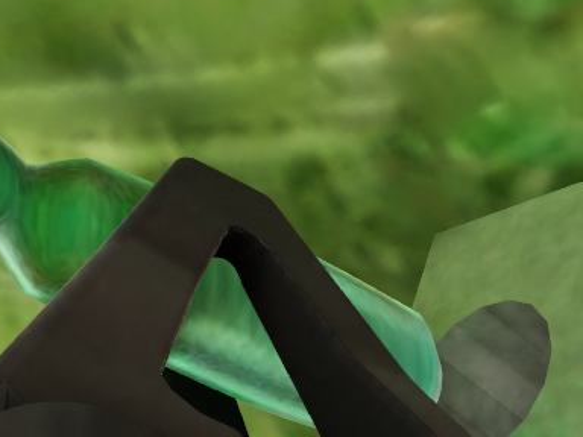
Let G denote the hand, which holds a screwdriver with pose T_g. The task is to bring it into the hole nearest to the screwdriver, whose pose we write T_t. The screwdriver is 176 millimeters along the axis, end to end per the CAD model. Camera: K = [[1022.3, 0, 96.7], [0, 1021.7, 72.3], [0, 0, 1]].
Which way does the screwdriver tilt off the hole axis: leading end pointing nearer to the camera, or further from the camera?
Further
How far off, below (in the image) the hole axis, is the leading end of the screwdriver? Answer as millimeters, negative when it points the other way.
5.8
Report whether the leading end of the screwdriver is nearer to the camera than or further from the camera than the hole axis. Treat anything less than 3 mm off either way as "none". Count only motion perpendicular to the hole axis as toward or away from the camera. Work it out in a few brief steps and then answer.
Leading end at (418, 392), hole at (474, 380)
Gap along the axis ≈ 4.7 mm
Pushed straight in, it lands at (444, 412)
Its miss has a component of 5.1 px further from the camera
Scale that way ≈ 4.61 px/mm
Offset = 5.1 / 4.61 = 1.1 mm
Answer: none
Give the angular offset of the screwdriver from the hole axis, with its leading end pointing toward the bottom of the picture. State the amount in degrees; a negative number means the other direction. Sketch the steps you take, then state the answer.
Leading end at (418, 392)
50 mm back along its center line: (83, 239)
If it were straight, that would be at (123, 169)
The difference has a component of 79.8 px toward the bottom of the picture
At about 8.05 px/mm, that's 79.8 / 8.05 = 9.9 mm
Its rear end leans asin(9.9 / 50) = 11° that way, so its leading end points toward the top of the picture
Answer: -11
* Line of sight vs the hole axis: 56°
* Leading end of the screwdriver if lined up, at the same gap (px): (448, 360)
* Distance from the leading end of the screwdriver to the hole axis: 5.9 mm
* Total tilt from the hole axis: 12°
